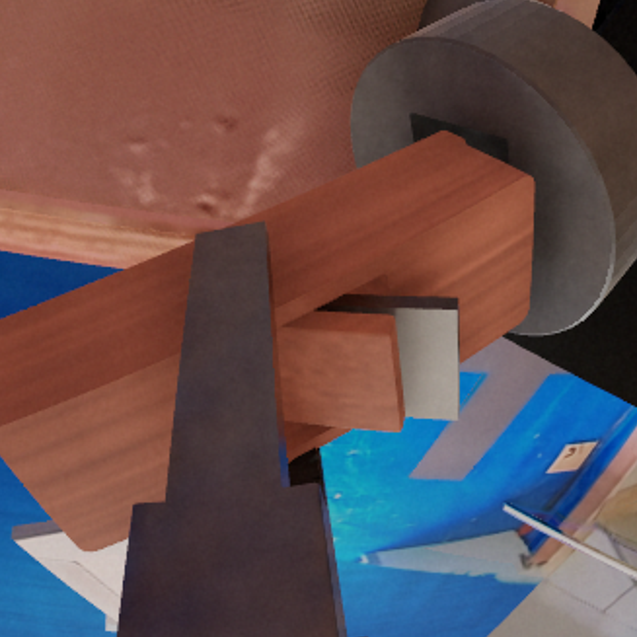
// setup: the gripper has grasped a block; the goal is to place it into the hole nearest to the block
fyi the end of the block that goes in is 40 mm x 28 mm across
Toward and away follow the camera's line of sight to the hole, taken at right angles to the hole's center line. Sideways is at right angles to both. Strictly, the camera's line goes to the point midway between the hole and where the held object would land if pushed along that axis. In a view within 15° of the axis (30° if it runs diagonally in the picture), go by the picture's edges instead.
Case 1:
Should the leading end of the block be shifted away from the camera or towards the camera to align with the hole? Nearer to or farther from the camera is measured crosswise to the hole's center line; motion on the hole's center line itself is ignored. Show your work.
Leading end at [488, 224], hole at [464, 199]
Gap along the axis ≈ 4.9 mm
Pushed straight in, it lands at [501, 213]
Its miss has a component of 20.7 px towards the camera
Scale that way ≈ 2.61 px/mm
Offset = 20.7 / 2.61 = 7.9 mm
Final answer: Away
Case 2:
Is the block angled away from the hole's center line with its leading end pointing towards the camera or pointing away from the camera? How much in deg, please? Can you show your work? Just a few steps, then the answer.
If it were straight, the block would be seen about 52° from end-on
It's seen about 57° from end-on
Its rear end leans 57 - 52 = 5° away from the camera, so its leading end points towards the camera
Final answer: Towards, 5°
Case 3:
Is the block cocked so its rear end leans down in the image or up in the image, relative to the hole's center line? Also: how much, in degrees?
Up, 8°
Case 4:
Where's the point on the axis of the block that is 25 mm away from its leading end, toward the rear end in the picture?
[401, 273]
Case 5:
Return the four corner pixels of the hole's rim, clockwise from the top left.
[408, 111], [507, 138], [515, 285], [429, 246]
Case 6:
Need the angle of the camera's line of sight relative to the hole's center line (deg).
52°
